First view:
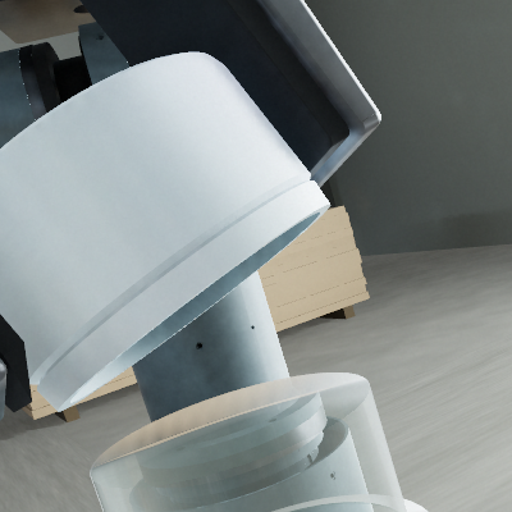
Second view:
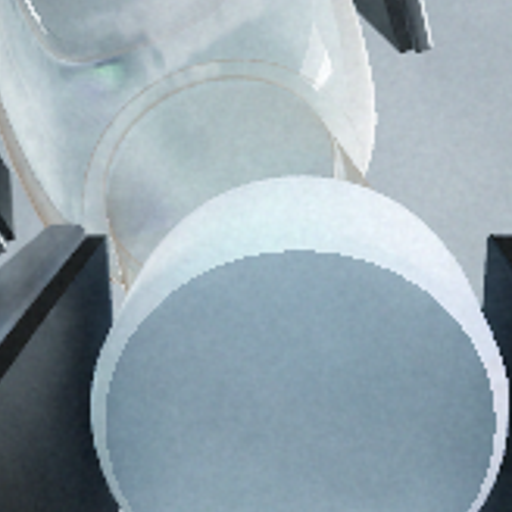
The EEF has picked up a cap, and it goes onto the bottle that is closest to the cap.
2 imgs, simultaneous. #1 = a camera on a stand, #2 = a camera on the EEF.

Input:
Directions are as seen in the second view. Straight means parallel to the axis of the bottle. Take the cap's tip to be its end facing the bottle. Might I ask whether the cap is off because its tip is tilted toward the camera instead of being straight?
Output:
No
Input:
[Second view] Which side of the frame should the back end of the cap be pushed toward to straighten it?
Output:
Right
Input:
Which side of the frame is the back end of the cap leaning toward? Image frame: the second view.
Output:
Left
